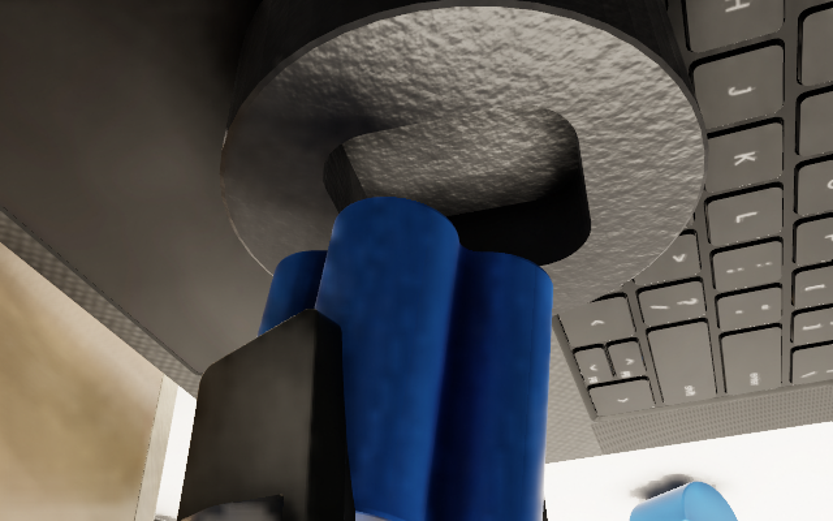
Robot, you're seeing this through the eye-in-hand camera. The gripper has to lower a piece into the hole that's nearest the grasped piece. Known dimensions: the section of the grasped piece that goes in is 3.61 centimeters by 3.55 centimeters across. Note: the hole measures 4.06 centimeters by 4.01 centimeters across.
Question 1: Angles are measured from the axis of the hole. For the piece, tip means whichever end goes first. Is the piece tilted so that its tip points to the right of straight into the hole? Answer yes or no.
yes

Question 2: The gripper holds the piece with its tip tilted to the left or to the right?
The tip is tilted to the right.

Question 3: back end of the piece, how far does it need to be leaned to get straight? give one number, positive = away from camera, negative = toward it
-4°

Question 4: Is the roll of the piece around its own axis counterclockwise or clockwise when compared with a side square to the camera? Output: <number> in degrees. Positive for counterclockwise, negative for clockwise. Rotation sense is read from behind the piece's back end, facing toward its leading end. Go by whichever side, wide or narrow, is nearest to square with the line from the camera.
-31

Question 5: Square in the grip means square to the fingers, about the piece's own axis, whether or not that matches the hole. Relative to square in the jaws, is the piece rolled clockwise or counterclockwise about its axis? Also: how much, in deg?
Counterclockwise, 14°

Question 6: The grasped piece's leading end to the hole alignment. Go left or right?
Right

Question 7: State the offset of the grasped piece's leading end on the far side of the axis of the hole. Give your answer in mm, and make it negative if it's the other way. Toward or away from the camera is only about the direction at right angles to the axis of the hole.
-1.3

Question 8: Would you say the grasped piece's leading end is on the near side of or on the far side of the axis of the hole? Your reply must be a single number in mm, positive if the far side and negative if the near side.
-1.3

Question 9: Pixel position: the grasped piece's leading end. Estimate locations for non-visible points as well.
[410, 282]

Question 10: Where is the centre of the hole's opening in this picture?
[462, 206]

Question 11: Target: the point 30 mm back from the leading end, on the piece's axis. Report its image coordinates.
[381, 473]

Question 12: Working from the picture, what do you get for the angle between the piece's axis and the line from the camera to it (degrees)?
59°

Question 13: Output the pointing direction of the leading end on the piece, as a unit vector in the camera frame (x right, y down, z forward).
[0.12, -0.83, 0.54]

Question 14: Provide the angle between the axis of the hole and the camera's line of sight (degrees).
49°

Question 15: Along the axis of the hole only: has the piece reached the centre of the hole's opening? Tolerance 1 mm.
No

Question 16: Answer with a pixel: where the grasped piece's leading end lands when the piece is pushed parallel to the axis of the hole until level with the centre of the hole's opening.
[409, 203]

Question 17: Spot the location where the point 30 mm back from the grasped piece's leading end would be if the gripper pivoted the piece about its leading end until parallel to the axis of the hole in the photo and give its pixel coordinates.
[412, 469]
